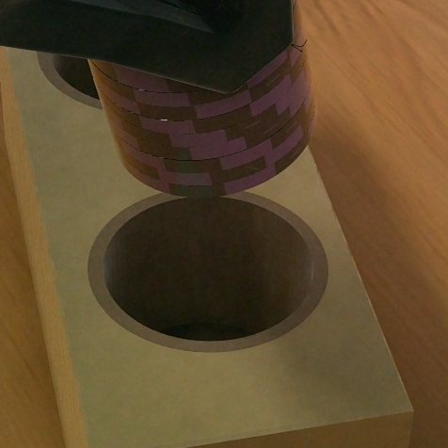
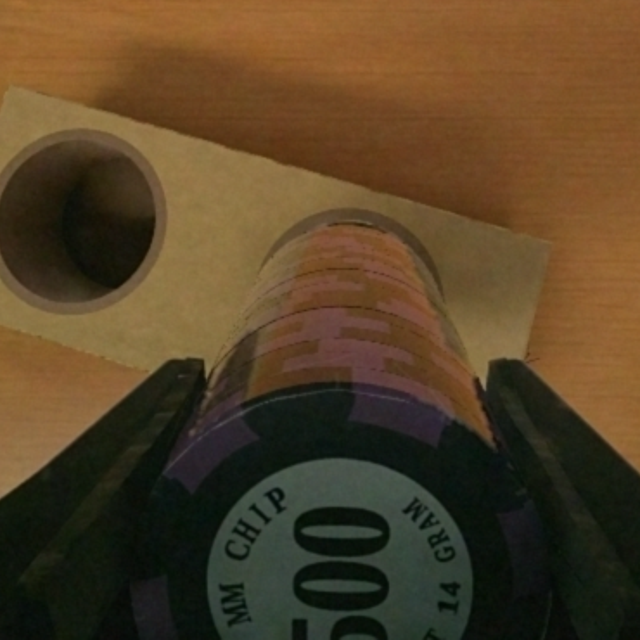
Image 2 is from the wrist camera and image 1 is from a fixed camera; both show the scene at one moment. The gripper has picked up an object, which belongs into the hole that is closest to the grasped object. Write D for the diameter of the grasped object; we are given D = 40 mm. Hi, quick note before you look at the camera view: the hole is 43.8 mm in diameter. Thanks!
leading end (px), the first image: (215,121)
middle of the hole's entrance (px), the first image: (208,265)
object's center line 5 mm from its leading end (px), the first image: (210,102)
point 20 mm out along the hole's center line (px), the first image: (210,193)
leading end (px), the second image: (345,322)
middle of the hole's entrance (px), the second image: (348,304)
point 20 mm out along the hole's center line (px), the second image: (346,313)
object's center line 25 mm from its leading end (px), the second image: (344,378)
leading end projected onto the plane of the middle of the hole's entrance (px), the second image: (348,301)
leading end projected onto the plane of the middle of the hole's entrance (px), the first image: (211,264)
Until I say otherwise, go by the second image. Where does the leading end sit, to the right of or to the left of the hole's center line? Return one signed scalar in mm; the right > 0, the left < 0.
0
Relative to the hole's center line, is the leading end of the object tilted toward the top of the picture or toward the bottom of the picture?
up
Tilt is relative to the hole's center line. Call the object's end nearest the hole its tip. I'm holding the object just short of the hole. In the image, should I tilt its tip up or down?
Down
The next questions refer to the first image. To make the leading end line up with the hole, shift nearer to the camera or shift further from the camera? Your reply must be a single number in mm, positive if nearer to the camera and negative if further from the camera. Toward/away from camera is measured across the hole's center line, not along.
0
